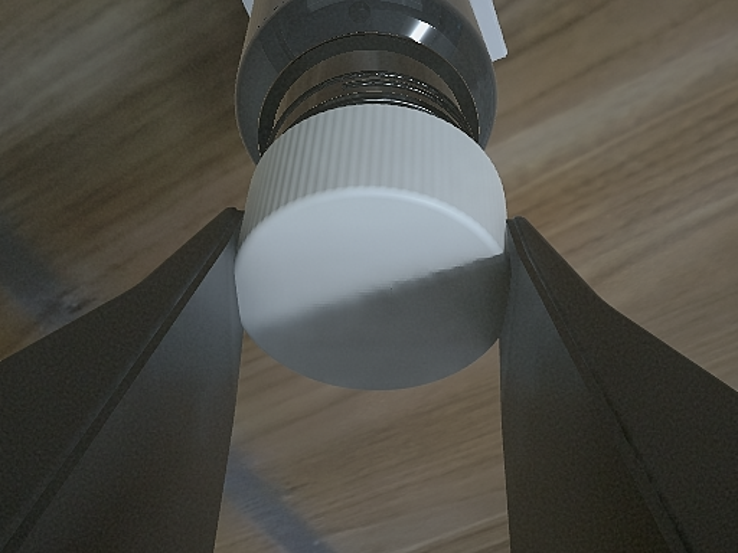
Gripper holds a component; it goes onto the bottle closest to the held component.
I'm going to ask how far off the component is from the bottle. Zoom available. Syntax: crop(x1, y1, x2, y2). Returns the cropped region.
crop(190, 40, 560, 410)
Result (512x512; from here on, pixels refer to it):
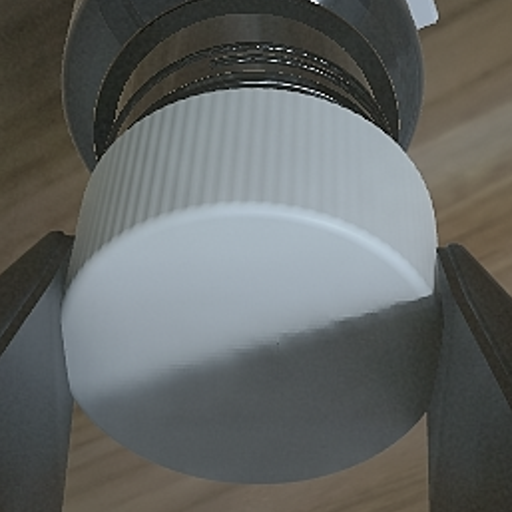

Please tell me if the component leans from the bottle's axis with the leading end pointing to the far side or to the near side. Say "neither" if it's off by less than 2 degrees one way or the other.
Near side

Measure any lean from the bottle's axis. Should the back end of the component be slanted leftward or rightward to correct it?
It should be slanted rightward.

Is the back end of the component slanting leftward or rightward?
It slants leftward.

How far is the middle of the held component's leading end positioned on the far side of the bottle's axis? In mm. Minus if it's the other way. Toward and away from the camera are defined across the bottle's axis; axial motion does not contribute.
0

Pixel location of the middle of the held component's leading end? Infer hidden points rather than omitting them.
(257, 239)

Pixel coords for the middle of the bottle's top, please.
(252, 216)

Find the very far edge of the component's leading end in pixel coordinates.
(267, 363)

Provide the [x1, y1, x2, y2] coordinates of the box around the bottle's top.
[99, 75, 404, 337]

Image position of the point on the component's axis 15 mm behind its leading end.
(251, 338)

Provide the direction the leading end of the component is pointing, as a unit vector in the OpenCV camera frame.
[0.04, -0.69, 0.72]

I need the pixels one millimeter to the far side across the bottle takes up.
7.8

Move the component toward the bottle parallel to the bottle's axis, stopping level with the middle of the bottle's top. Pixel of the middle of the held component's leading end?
(255, 215)

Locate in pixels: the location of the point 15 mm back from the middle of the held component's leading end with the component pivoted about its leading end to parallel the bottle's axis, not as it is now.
(263, 325)
